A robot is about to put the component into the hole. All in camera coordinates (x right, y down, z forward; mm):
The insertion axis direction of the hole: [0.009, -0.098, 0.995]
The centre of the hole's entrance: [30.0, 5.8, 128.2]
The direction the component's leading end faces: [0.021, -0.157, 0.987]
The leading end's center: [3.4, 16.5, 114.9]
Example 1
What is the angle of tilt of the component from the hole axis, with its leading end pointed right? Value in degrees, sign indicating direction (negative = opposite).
1
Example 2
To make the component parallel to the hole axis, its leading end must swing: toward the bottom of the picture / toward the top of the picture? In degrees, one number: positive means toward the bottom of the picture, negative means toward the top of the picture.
3
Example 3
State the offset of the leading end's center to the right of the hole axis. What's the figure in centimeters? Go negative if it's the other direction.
-2.64
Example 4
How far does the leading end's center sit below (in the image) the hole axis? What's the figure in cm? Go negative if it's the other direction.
0.94
